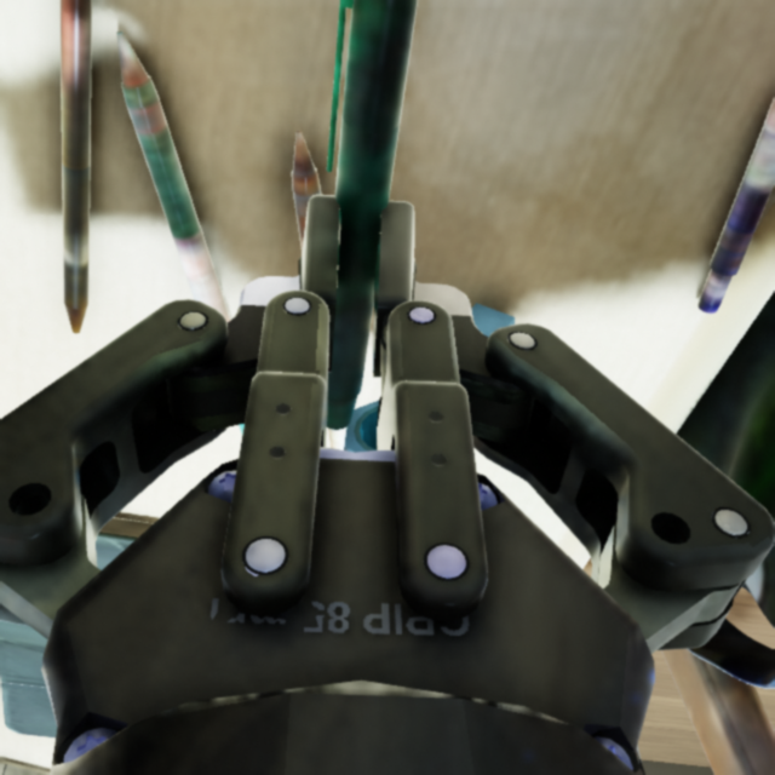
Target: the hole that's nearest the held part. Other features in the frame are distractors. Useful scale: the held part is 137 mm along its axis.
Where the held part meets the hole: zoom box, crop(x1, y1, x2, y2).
crop(220, 220, 510, 510)
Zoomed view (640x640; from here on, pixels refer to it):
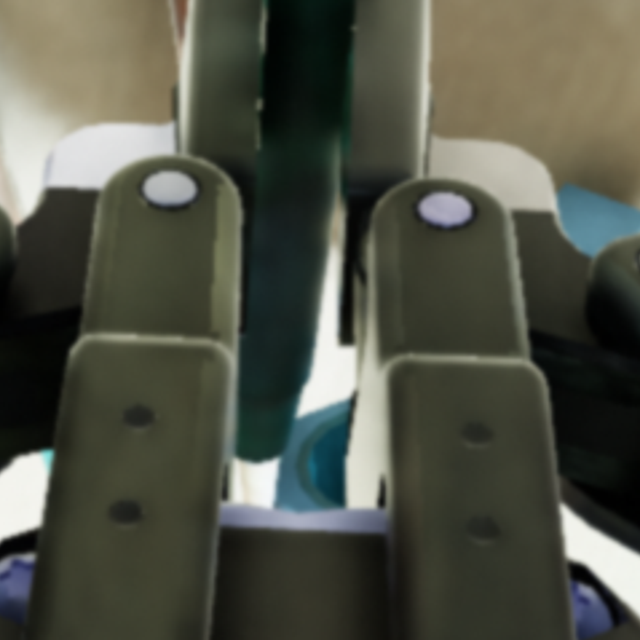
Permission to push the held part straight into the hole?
Not yet. Swing the held part's back end 8° to the left and 5° away from the viewer, pivoting on its leading end. Move the held part 14.9 mm to the right. Then guide it straight in.
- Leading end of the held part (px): [255, 437]
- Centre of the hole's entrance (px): [373, 462]
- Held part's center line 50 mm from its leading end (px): [290, 146]
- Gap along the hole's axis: 5.0 mm
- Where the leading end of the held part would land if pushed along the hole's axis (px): [258, 464]
